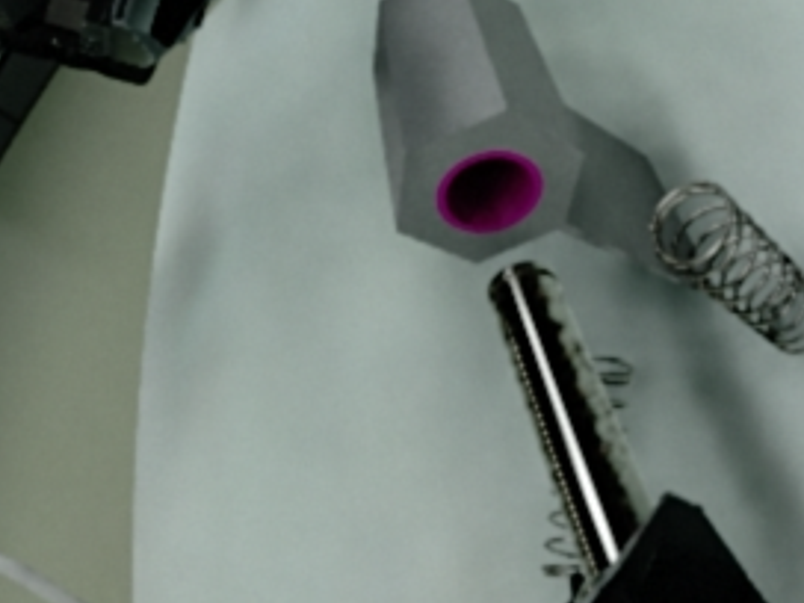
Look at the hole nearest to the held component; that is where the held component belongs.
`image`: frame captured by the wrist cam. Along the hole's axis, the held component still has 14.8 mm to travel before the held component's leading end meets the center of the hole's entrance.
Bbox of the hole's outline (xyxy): [444, 157, 534, 226]
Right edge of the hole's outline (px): (534, 180)
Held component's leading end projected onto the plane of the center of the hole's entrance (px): (502, 223)

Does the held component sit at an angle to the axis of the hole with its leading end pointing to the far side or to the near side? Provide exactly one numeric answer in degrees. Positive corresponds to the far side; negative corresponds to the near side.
2

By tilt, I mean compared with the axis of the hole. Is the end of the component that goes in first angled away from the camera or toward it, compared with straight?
away

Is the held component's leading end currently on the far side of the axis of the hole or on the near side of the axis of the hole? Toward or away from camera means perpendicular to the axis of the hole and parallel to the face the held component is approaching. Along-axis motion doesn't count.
Far side

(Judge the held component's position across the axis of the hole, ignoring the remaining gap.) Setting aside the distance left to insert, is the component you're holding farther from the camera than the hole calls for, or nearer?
Farther

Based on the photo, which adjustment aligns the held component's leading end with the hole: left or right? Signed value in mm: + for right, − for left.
-0.5
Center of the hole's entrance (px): (490, 193)
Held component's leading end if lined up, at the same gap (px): (508, 254)
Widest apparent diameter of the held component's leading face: 71 px
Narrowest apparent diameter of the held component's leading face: 47 px
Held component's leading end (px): (520, 284)
